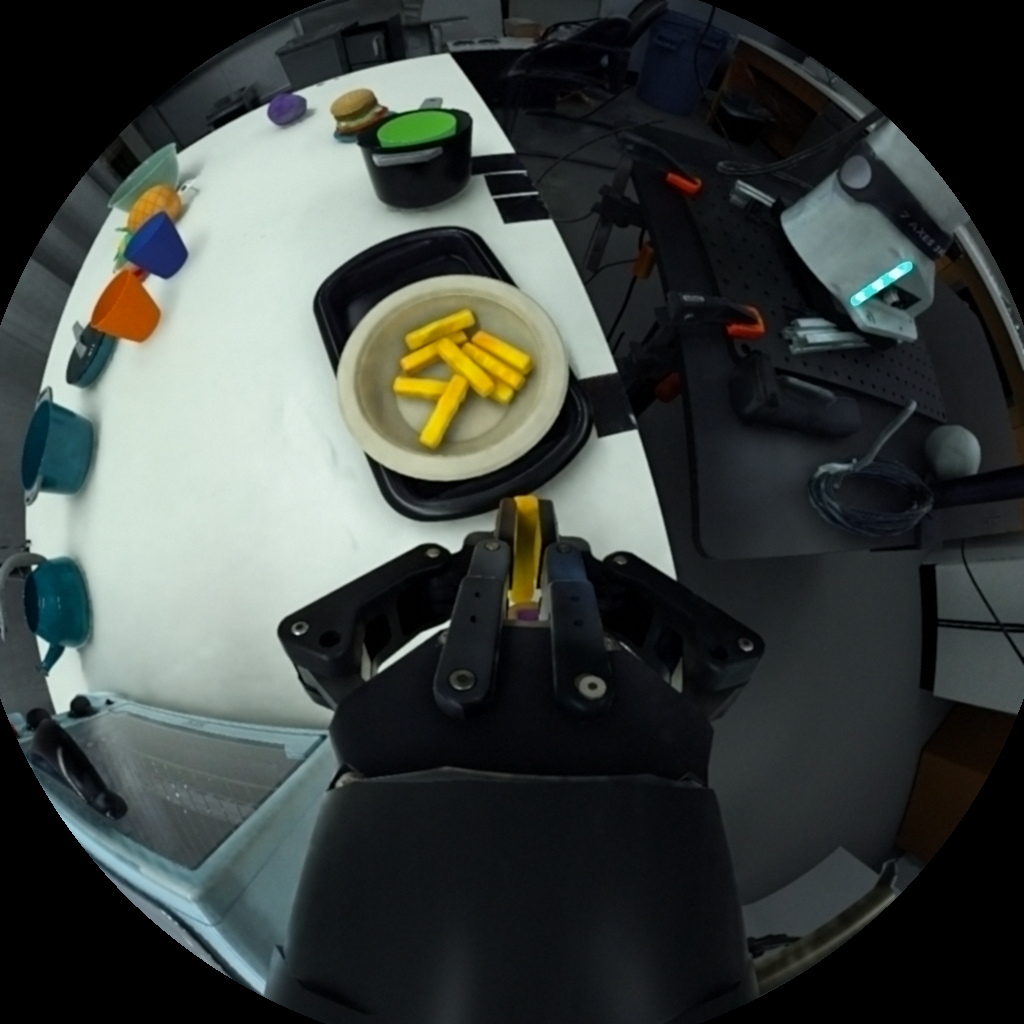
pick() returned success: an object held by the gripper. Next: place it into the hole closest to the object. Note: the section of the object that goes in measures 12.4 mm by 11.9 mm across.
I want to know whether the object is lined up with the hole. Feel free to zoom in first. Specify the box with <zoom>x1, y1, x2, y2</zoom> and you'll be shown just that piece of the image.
<zoom>430, 500, 600, 670</zoom>
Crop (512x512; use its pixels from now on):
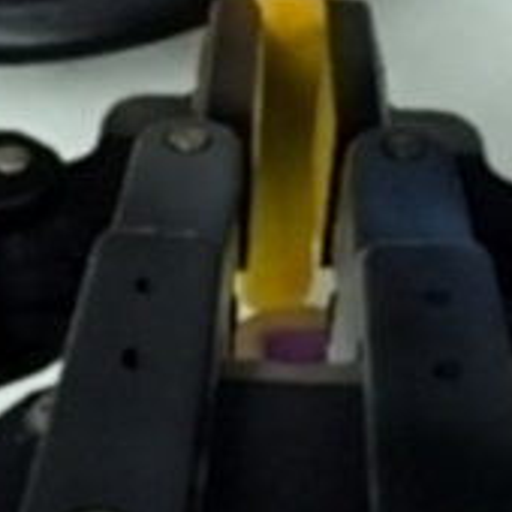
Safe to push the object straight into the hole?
No. Twist the object 11° clockwise, as seen from its rear end. Shift the object 7.2 mm to the right and 4.8 mm away from the viewer. Then guide it straight in.
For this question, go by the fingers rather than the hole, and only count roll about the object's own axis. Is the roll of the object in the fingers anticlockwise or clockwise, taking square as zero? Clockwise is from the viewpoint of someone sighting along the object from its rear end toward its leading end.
Anticlockwise
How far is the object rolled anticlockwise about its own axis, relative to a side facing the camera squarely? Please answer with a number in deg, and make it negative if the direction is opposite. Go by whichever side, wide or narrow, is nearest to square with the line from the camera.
16
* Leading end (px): (269, 292)
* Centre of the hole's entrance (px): (304, 359)
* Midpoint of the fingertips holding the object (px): (293, 54)
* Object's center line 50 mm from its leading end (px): (290, 21)
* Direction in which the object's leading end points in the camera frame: [-0.05, 0.88, 0.47]
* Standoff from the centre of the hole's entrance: 19.2 mm
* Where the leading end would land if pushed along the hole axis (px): (261, 373)
